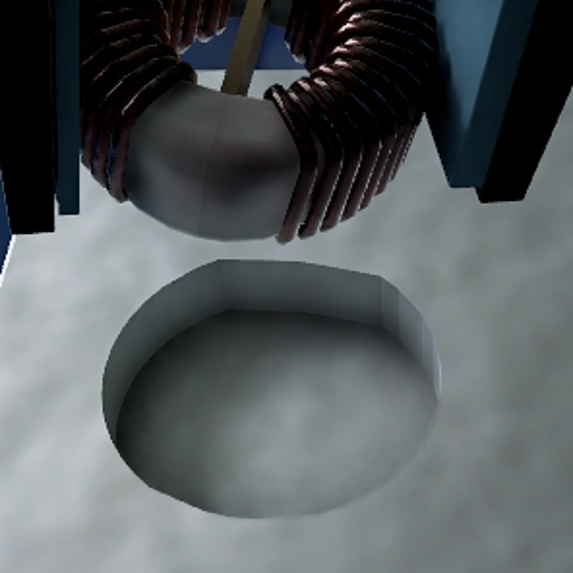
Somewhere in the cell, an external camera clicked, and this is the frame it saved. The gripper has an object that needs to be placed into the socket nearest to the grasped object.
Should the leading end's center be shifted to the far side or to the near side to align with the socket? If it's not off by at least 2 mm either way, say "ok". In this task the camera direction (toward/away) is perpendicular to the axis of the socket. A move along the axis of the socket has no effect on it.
near side
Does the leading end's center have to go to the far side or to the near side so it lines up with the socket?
near side
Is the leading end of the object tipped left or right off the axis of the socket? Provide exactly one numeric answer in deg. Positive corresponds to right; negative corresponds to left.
-11
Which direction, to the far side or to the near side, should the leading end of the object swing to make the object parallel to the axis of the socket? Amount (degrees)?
11° to the near side
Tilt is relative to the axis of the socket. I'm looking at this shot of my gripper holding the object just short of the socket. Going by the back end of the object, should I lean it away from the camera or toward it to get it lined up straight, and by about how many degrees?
Away from the camera, 11°
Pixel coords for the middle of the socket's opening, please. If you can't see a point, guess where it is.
(267, 376)
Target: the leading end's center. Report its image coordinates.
(234, 114)
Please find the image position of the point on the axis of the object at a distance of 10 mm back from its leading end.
(245, 52)
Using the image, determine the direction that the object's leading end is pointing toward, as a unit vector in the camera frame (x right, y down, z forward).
[-0.01, 0.48, 0.88]
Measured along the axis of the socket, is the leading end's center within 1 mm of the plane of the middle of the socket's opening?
no
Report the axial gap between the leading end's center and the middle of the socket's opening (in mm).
38.8
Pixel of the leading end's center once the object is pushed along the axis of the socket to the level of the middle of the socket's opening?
(268, 342)
